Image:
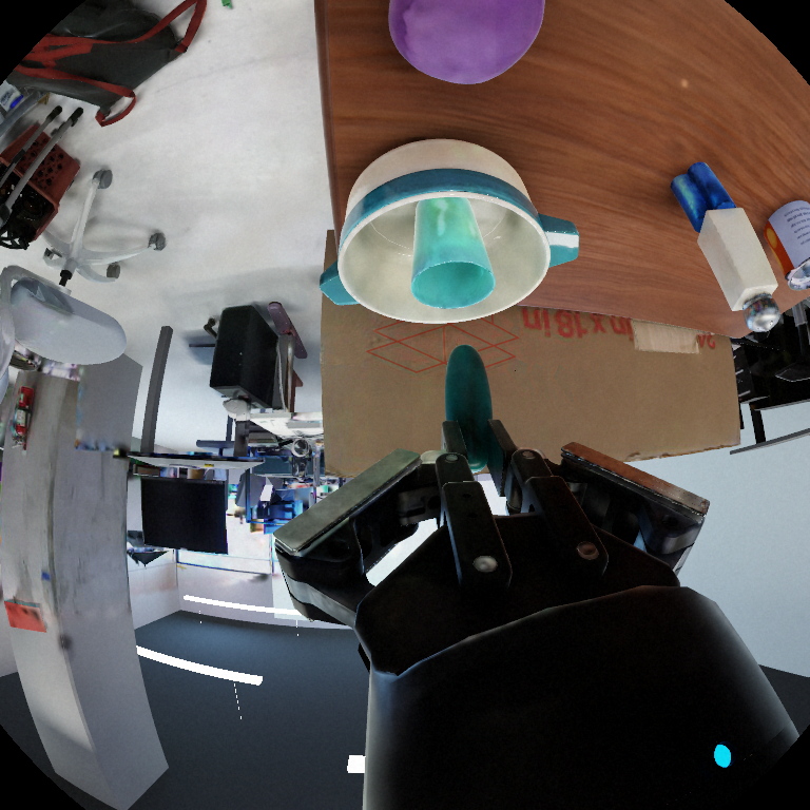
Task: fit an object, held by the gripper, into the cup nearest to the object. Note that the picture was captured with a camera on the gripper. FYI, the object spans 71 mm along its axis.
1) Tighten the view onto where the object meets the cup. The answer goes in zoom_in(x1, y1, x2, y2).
zoom_in(320, 220, 610, 510)
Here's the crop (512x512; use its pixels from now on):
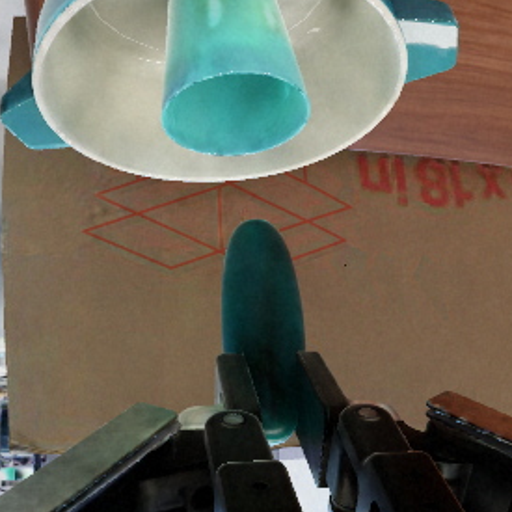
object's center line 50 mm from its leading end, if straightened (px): [268, 380]
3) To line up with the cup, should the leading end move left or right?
left
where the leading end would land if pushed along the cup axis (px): [244, 136]
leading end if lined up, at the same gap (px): [246, 209]
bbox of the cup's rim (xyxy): [164, 74, 307, 154]
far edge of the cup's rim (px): [240, 154]
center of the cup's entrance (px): [236, 117]
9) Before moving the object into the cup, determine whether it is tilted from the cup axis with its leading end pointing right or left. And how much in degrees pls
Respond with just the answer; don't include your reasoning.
right, 1 degree
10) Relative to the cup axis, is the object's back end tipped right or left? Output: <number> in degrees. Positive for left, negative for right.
1
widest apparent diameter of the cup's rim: 143 px
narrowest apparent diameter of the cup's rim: 80 px
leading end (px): [254, 225]
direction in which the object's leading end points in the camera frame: [0.02, -0.91, 0.42]
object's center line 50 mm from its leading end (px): [264, 372]
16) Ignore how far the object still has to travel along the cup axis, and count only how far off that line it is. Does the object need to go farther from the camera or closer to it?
Closer to the camera, by 12.0 mm.
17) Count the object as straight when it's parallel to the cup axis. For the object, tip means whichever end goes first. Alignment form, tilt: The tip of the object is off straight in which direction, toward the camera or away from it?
The tip is off straight by 10° away from the camera.
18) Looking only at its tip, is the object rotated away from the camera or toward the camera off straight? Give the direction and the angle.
Away from the camera, 10°
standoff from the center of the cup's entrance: 33.5 mm
